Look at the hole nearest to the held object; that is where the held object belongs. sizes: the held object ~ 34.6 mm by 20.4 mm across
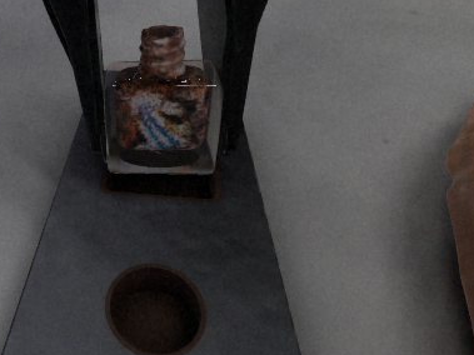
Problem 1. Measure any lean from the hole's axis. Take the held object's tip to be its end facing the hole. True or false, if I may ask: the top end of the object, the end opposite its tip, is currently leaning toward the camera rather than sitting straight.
False

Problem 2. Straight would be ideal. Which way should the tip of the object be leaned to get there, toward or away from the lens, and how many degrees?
Away from the lens, 2°

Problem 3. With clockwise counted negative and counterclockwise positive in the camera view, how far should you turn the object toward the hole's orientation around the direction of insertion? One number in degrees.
-5°

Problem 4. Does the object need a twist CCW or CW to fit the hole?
It needs a 5° twist CW.

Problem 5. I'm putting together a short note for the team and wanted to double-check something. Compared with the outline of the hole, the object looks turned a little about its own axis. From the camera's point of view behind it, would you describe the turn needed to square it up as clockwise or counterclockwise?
Clockwise

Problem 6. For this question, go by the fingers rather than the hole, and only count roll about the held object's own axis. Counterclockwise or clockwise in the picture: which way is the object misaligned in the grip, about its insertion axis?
clockwise

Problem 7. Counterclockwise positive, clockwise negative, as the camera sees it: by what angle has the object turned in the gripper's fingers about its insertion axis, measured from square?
-2°

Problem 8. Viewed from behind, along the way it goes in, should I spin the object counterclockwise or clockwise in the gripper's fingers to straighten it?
counterclockwise

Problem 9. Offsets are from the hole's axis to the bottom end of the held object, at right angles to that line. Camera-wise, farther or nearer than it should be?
Nearer
